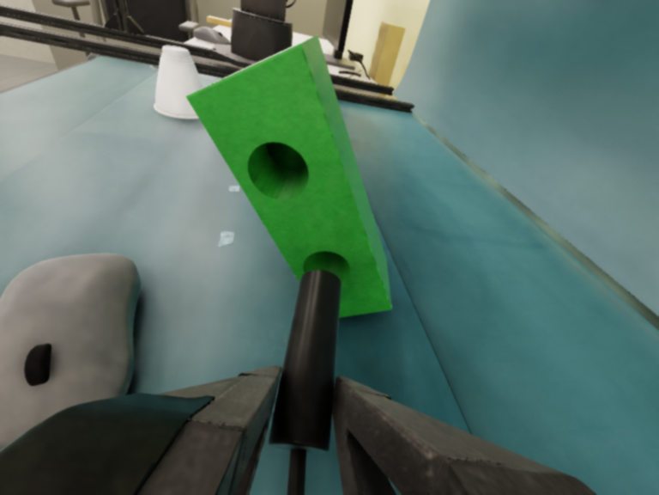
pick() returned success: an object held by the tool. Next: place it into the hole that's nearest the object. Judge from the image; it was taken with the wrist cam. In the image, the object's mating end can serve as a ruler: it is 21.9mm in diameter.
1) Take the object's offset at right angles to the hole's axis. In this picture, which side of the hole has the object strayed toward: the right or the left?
It has strayed toward the left.

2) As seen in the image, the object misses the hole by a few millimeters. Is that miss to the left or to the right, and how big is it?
To the left, 2.2 mm

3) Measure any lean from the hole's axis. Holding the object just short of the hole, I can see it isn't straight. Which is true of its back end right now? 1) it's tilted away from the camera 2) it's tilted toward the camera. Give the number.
1

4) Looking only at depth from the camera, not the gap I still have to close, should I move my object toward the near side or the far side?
Toward the far side.
